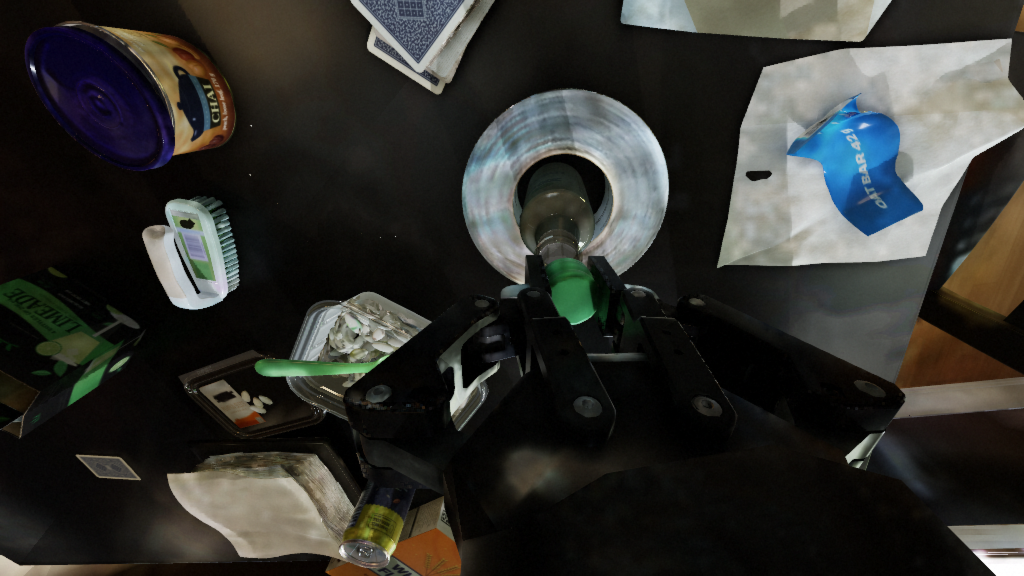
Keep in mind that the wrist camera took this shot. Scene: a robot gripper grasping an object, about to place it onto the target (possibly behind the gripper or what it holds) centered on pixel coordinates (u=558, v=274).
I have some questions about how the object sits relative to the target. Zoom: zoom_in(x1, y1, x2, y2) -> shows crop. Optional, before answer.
zoom_in(530, 230, 630, 330)
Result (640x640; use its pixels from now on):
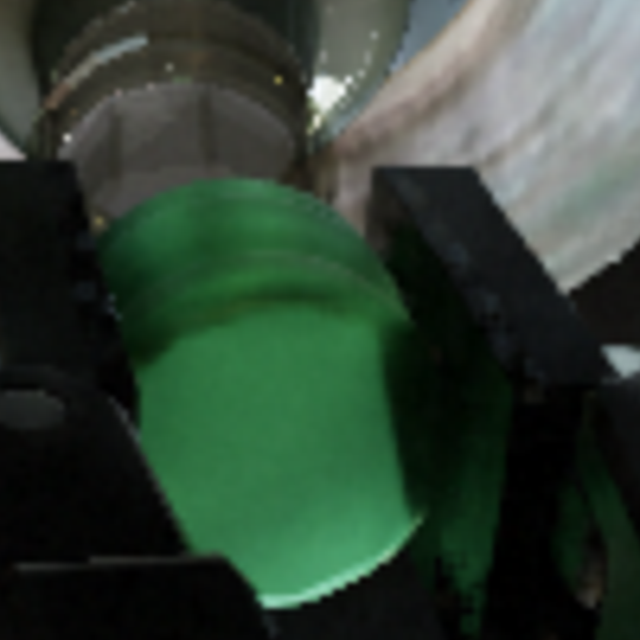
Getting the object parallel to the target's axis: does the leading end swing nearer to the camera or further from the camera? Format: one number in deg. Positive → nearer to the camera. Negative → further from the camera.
1
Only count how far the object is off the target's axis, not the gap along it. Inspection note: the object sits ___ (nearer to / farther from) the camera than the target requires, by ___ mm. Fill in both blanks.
Farther from, 1.7 mm
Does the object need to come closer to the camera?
Yes.
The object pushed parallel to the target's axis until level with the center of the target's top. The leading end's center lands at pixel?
(217, 301)
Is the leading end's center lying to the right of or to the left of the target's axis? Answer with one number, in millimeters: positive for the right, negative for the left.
2.7
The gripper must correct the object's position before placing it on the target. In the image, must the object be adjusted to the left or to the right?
To the left
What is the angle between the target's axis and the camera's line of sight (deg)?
27
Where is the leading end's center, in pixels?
(219, 334)
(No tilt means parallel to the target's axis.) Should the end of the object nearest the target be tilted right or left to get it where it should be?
right
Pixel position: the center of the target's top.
(181, 283)
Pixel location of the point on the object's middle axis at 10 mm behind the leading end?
(244, 398)
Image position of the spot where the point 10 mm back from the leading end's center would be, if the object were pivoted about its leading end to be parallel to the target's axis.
(223, 402)
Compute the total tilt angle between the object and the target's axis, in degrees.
8
